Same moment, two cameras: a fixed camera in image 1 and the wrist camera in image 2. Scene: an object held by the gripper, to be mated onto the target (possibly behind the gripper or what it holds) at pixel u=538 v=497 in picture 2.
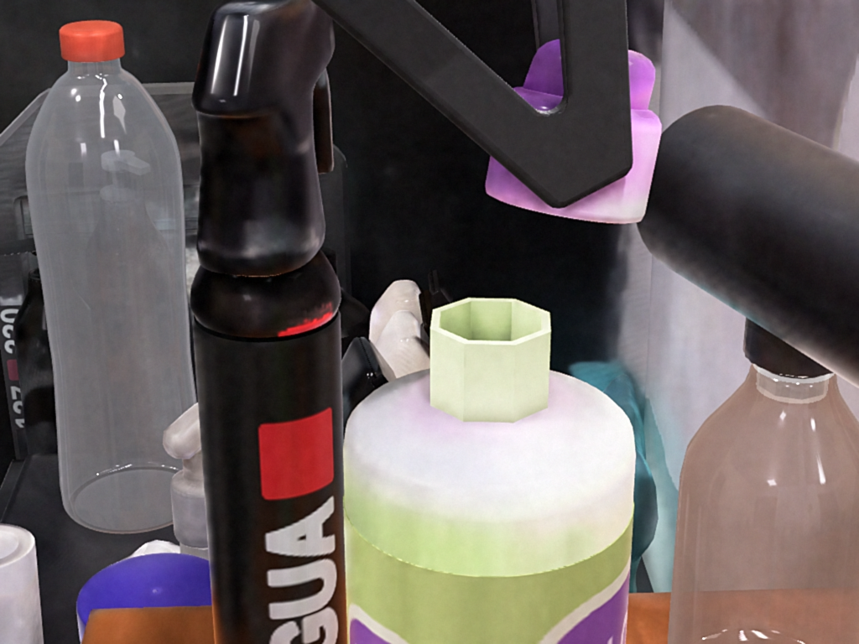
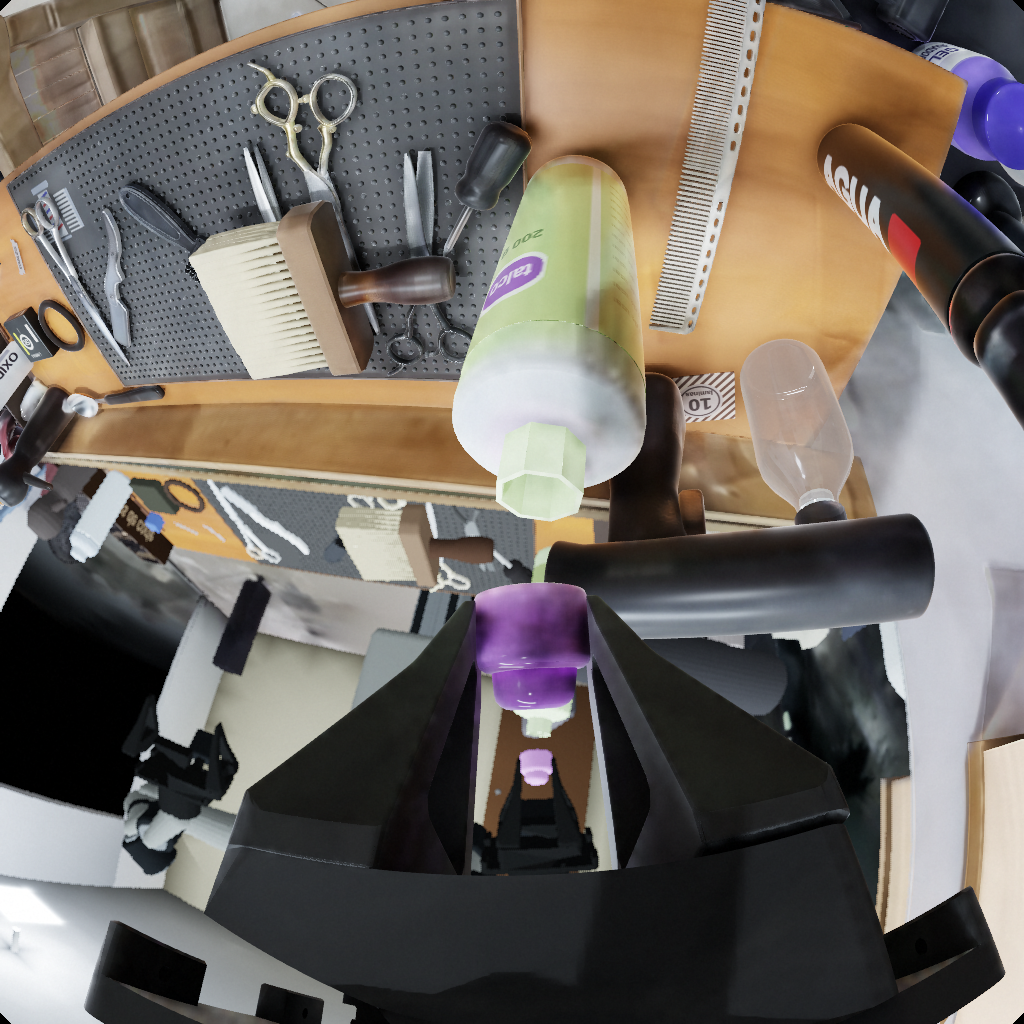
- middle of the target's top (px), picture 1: (490, 320)
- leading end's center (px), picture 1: (563, 207)
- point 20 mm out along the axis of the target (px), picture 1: (492, 212)
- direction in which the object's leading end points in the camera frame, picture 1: [-0.17, 0.96, 0.21]
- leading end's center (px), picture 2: (529, 595)
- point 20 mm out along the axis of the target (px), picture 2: (527, 571)
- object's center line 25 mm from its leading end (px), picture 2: (535, 697)
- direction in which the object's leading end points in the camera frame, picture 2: [-0.05, -0.92, 0.38]
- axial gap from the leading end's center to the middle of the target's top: 20.5 mm
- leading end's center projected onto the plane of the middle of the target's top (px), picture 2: (539, 523)
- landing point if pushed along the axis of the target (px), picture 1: (559, 317)
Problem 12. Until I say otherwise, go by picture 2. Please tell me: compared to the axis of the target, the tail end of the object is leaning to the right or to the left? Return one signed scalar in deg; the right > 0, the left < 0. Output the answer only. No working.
11
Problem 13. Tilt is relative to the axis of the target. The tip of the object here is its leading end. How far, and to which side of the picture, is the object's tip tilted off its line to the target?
11° to the left
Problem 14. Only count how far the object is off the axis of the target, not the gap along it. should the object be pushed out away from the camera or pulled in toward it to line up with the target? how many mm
pulled in toward the camera, 12.1 mm
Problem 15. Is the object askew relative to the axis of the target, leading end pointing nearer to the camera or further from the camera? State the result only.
nearer
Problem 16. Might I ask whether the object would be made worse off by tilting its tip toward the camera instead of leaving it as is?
Yes
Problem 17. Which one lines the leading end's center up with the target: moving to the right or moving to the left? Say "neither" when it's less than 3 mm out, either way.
neither
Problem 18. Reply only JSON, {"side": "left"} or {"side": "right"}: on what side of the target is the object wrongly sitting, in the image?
{"side": "right"}
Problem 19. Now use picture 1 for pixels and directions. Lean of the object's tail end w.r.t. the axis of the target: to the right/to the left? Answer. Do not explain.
right
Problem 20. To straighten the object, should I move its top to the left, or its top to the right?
Top to the left
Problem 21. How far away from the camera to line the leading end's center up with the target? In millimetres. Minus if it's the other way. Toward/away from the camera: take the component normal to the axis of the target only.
-1.7
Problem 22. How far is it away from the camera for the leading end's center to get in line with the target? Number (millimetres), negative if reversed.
-1.7
